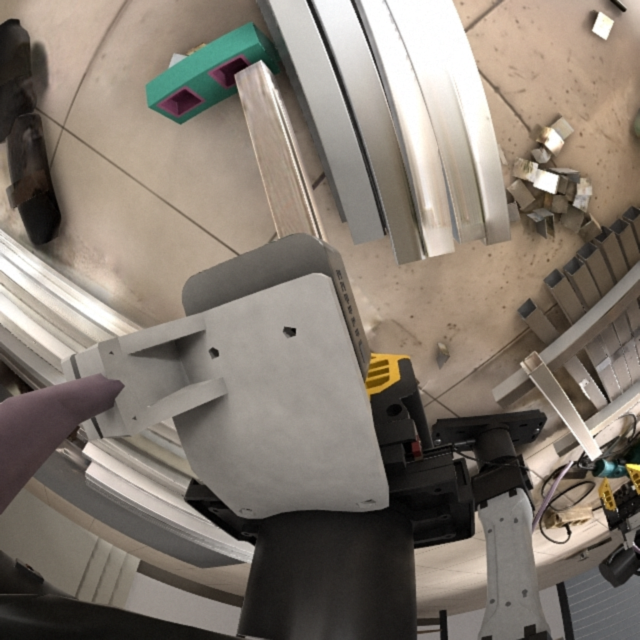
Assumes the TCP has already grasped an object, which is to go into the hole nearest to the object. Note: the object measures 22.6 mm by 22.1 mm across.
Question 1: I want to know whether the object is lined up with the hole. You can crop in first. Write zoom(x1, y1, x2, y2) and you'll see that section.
zoom(180, 20, 320, 160)
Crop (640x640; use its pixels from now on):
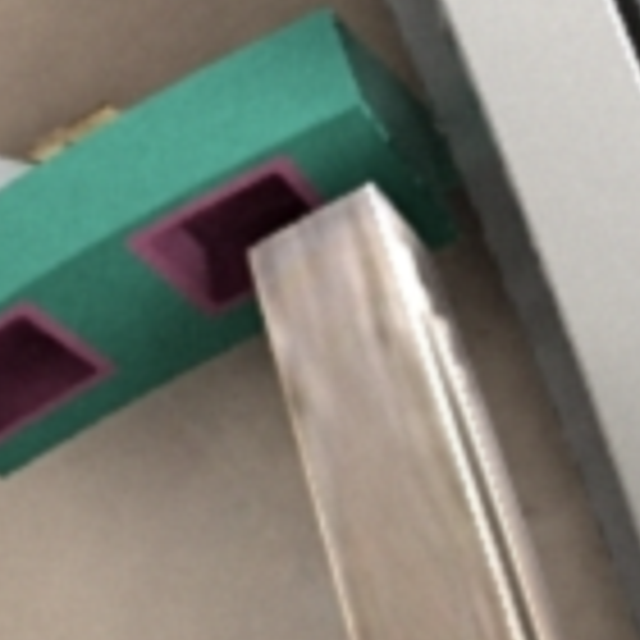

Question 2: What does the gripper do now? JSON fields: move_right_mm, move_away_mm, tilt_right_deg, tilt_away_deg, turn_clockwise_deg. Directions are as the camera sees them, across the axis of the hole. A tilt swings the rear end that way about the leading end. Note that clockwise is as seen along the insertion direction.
{"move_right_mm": -13.8, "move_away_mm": 0.1, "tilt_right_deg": 1, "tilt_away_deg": 5, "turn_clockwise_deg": 3}

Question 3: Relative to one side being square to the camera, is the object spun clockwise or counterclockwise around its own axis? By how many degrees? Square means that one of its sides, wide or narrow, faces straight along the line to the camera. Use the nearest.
17° counterclockwise
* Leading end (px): (342, 253)
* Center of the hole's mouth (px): (245, 240)
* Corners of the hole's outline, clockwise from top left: (144, 240), (277, 169), (341, 243), (217, 306)
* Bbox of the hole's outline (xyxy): [144, 169, 341, 306]
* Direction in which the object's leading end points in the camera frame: [-0.28, -0.96, 0.01]
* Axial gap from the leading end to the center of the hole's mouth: 0.009 m
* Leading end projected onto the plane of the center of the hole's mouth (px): (329, 214)
